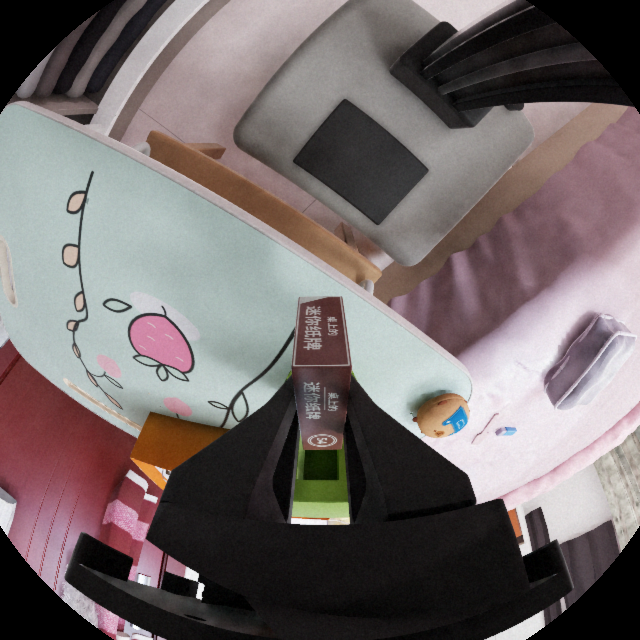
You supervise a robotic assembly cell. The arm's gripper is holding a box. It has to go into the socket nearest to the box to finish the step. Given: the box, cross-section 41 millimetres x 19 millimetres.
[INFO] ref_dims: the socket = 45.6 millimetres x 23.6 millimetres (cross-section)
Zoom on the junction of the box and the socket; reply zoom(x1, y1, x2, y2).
zoom(140, 250, 410, 520)
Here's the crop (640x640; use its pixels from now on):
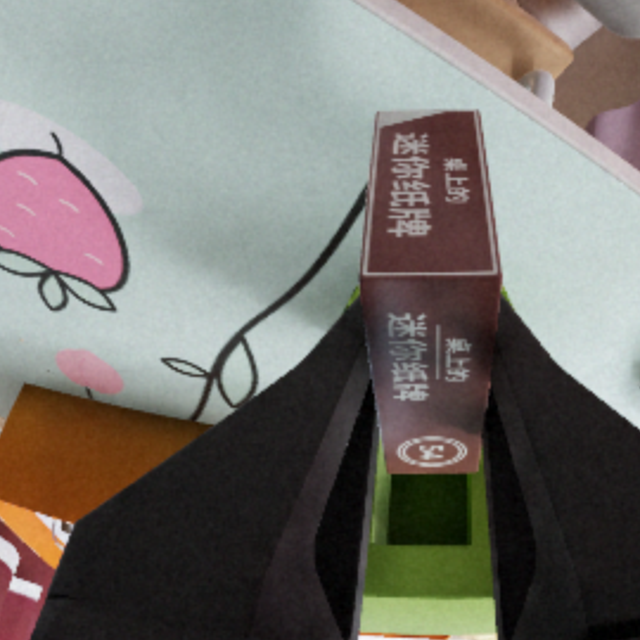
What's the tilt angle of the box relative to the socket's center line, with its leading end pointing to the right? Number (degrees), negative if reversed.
-1
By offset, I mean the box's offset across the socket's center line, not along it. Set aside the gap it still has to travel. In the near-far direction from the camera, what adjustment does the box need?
Move it nearer the camera.
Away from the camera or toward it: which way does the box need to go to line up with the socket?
toward
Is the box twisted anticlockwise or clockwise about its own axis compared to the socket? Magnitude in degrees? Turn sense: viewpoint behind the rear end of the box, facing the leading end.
Anticlockwise, 2°
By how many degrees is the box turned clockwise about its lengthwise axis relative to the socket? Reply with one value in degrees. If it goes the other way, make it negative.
-2
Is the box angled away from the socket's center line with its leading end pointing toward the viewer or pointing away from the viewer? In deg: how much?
Away, 1°
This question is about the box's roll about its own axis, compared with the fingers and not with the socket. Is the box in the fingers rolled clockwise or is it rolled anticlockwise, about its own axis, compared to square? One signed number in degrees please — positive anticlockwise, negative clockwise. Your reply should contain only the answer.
1
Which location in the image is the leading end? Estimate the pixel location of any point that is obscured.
(431, 392)
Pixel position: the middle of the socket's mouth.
(424, 463)
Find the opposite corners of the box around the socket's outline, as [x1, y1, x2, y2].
[371, 389, 471, 545]
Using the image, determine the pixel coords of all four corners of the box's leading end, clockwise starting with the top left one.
(391, 322), (468, 321), (478, 473), (386, 474)
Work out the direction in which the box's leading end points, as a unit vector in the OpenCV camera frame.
[0.01, 0.79, 0.61]
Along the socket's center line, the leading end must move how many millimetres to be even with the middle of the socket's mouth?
26.1 mm
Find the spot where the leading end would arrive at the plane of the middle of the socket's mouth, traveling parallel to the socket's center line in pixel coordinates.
(433, 446)
